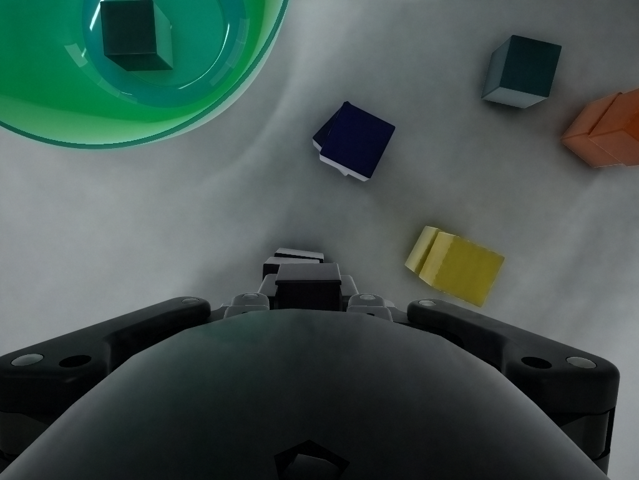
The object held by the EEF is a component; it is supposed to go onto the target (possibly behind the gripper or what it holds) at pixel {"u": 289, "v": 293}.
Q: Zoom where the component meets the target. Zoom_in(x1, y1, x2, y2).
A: zoom_in(200, 220, 370, 390)
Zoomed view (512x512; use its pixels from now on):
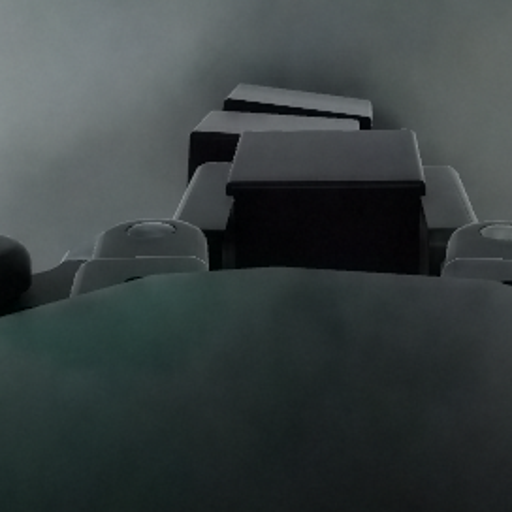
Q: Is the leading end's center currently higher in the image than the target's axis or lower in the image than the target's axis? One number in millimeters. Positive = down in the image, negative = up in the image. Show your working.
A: Leading end at (328, 211), target at (269, 220)
Gap along the axis ≈ 3.4 mm
Pushed straight on, it lands at (329, 207)
Its miss has a component of 13.0 px up in the image
Scale that way ≈ 6.54 px/mm
Offset = 13.0 / 6.54 = 2.0 mm
Answer: -2.0
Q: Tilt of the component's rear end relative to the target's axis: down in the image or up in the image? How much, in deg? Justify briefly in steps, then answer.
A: Leading end at (328, 211)
20 mm back along its center line: (327, 261)
If it were straight, that would be at (324, 243)
The difference has a component of 18.8 px down in the image
At about 7.42 px/mm, that's 18.8 / 7.42 = 2.5 mm
Its rear end leans asin(2.5 / 20) = 7° that way, so its leading end points up in the image
Answer: down, 7°
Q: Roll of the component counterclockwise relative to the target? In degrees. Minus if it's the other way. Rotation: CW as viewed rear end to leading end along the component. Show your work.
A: Across its leading end, its midline runs from (242, 212) to (414, 211)
Matched to the target, that would run from (242, 206) to (414, 216)
So it's rolled about 4° counterclockwise
Answer: 4
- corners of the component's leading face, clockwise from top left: (240, 129), (415, 128), (413, 292), (244, 293)
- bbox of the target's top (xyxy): [179, 130, 360, 309]
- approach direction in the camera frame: [0.00, -0.09, 1.00]
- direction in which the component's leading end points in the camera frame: [-0.02, -0.21, 0.98]
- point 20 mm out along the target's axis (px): (258, 251)
